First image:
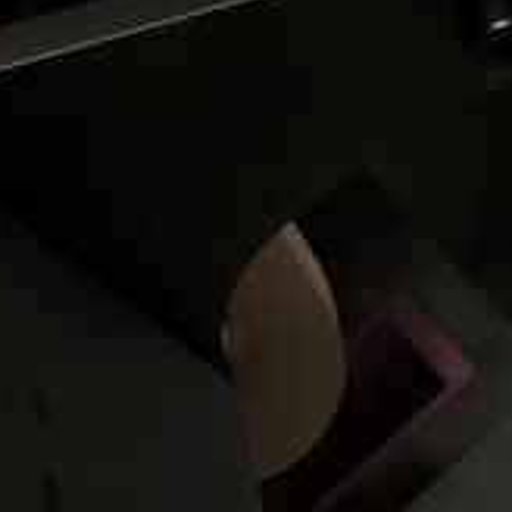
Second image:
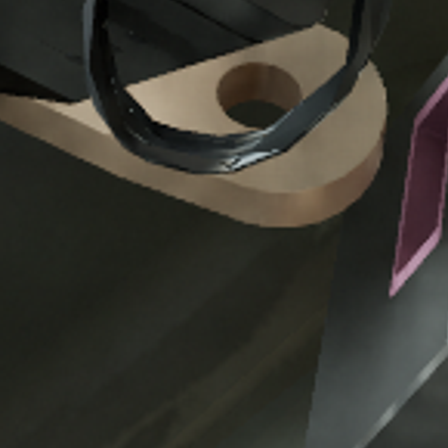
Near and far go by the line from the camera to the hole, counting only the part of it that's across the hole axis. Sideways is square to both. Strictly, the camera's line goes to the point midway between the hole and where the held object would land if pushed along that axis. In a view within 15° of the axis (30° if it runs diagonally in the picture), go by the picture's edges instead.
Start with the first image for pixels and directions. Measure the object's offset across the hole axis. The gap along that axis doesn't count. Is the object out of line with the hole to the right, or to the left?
left
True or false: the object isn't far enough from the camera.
True
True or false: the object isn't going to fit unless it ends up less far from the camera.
False
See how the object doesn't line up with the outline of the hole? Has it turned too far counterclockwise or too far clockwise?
clockwise
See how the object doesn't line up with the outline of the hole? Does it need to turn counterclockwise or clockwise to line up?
counterclockwise
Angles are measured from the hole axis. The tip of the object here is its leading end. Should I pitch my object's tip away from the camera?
Yes.
